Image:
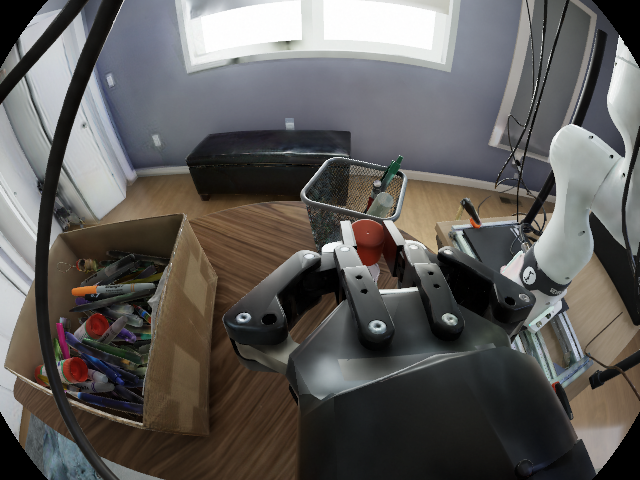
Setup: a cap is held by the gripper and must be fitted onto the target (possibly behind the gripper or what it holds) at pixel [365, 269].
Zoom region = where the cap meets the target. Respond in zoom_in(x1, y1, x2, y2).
zoom_in(310, 200, 410, 300)
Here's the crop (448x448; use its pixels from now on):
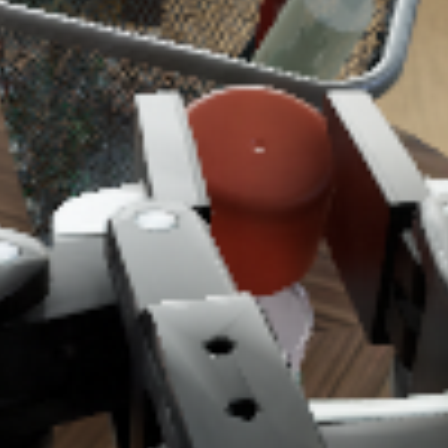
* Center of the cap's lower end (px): (240, 231)
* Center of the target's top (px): (247, 311)
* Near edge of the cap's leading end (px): (225, 296)
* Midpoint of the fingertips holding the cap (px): (248, 151)
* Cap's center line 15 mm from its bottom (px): (252, 172)
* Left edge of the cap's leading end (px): (161, 214)
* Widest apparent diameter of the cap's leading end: 160 px
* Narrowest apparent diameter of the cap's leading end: 127 px
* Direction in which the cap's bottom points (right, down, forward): [0.01, 0.64, 0.77]
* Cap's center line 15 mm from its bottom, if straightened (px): (252, 168)
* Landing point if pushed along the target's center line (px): (224, 305)

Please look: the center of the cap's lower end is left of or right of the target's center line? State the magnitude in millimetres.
4 mm left
